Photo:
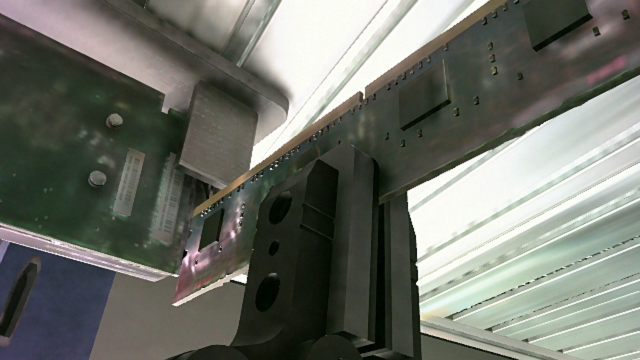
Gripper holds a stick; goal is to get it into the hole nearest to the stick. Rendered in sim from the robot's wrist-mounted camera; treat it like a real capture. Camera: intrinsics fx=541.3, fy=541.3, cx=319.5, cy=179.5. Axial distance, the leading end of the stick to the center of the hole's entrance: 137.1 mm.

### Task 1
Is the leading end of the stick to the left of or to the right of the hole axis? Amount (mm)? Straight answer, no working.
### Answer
13.8 mm right

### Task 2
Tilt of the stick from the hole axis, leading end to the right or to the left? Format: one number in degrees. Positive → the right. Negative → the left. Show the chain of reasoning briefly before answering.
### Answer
Leading end at (185, 254)
50 mm back along its center line: (294, 188)
If it were straight, that would be at (292, 190)
The difference has a component of 2.3 px to the right
At about 3.71 px/mm, that's 2.3 / 3.71 = 0.6 mm
Its rear end leans asin(0.6 / 50) = 1° that way, so its leading end points to the left
Answer: -1

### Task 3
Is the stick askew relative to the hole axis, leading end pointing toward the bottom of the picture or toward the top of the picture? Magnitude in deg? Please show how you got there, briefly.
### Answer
Leading end at (185, 254)
50 mm back along its center line: (294, 188)
If it were straight, that would be at (292, 190)
The difference has a component of 3.2 px toward the top of the picture
At about 3.81 px/mm, that's 3.2 / 3.81 = 0.8 mm
Its rear end leans asin(0.8 / 50) = 1° that way, so its leading end points toward the bottom of the picture
Answer: 1 deg down

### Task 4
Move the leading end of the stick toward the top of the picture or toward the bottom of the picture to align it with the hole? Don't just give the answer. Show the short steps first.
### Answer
Leading end at (185, 254), hole at (18, 298)
Gap along the axis ≈ 137.1 mm
Pushed straight in, it lands at (39, 343)
Its miss has a component of 41.3 px toward the bottom of the picture
Scale that way ≈ 2.26 px/mm
Offset = 41.3 / 2.26 = 18.3 mm
Answer: Up
